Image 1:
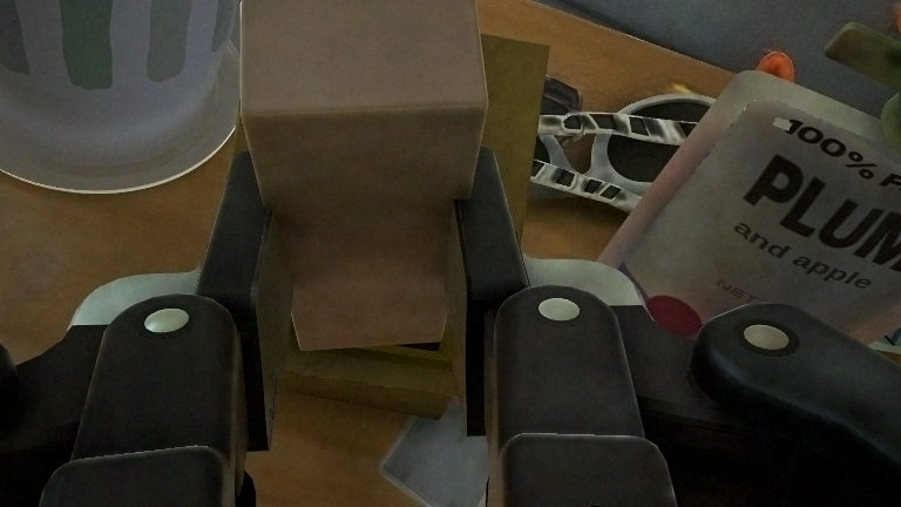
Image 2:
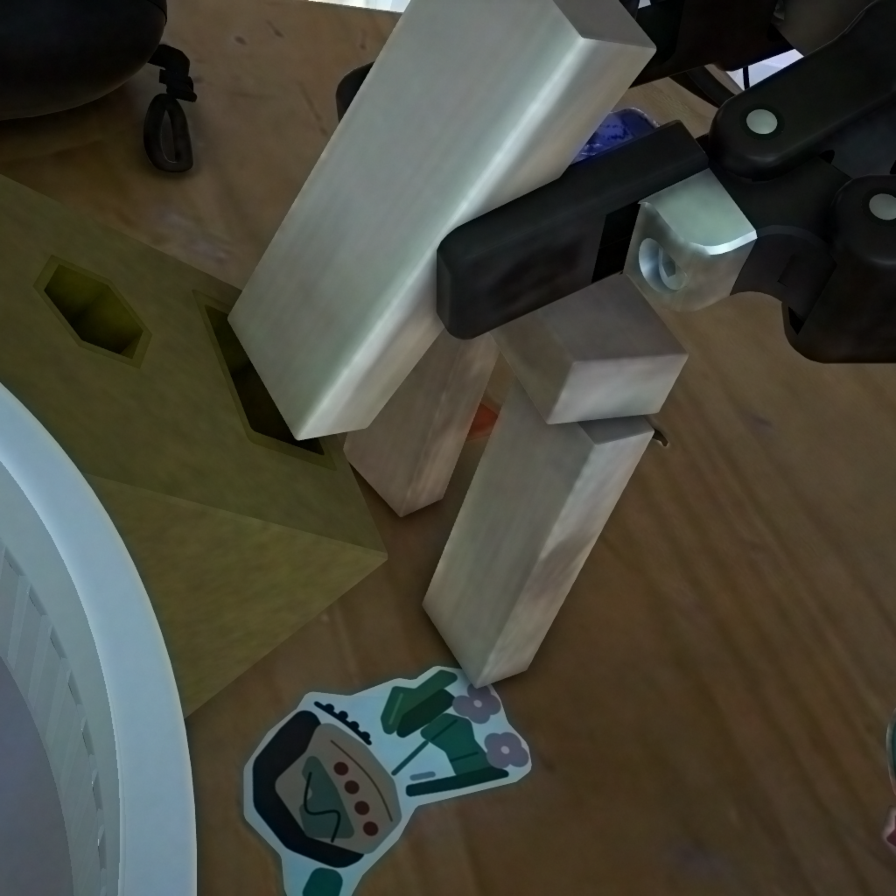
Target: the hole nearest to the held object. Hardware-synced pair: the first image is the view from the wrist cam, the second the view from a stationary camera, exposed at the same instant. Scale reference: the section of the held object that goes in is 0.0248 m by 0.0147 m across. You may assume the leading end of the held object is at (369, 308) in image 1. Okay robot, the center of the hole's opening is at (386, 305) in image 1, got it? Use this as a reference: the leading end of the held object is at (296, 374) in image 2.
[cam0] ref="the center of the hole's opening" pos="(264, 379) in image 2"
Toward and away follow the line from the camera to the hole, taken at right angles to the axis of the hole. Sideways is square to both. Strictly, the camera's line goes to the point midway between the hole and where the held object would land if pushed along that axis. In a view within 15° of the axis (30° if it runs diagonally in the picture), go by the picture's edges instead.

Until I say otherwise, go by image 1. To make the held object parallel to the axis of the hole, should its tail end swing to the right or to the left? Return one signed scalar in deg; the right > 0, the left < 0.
0.8
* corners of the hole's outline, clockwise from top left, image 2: (202, 302), (275, 335), (325, 456), (251, 430)
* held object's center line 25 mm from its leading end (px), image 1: (367, 250)

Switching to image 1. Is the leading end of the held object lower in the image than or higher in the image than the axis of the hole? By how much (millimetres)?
0 mm
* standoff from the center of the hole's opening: 5 mm
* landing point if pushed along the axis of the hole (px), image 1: (369, 307)
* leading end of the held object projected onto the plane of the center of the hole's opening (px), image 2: (273, 394)
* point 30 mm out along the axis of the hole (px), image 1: (390, 306)
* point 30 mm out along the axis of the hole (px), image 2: (395, 259)

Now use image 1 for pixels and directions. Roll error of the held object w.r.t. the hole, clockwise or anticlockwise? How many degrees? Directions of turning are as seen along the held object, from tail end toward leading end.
12.3° anticlockwise

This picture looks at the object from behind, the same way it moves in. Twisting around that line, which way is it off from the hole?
Counterclockwise.
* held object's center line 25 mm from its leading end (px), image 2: (367, 267)

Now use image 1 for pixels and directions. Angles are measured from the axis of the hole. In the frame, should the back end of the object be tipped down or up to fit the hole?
down

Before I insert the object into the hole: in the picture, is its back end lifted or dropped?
Lifted

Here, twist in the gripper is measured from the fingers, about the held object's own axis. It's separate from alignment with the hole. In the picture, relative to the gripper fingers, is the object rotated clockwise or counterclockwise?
It's rotated counterclockwise.

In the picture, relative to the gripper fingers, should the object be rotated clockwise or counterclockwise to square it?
It should be rotated clockwise.
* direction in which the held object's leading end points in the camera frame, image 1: [-0.07, 0.41, 0.91]
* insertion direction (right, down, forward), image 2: [-0.73, 0.59, 0.35]

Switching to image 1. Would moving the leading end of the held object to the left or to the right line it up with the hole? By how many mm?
3 mm right

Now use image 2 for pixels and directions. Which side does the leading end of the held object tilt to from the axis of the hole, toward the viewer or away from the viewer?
away
